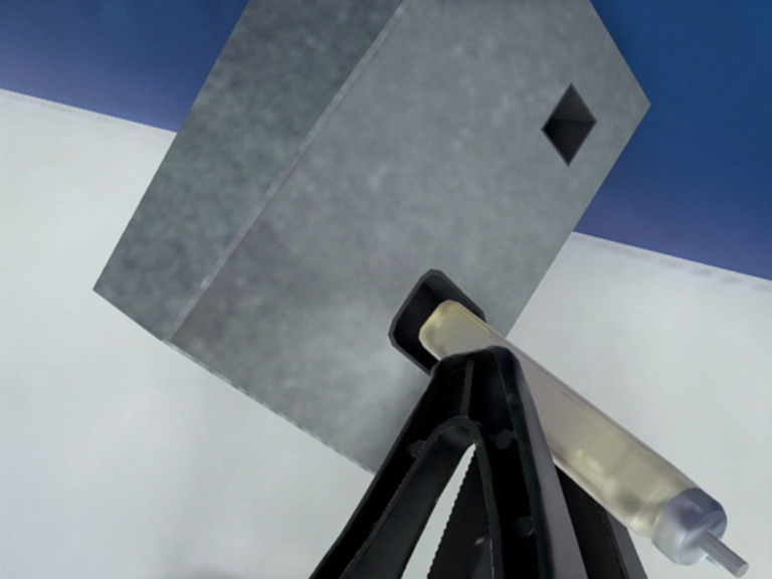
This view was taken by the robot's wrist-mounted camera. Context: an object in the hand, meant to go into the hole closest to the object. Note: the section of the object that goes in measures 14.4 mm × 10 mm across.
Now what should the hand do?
Swing the object's tail end 12 degrees up in the image and 2 degrees farther from the camera, pivoting on its leading end. Roll it 3 degrees clockwise, as seen from its tail end. Then push it straight in.
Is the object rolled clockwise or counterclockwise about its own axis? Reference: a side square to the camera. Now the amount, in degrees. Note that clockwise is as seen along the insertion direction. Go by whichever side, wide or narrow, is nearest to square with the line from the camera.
Counterclockwise, 1 degree
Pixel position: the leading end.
(449, 330)
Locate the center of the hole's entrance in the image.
(439, 328)
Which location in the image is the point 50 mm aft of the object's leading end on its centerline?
(647, 493)
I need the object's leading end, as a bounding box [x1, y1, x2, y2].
[410, 292, 486, 366]
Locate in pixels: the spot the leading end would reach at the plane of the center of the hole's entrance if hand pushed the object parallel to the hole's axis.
(439, 326)
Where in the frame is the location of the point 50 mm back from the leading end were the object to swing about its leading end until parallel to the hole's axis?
(689, 429)
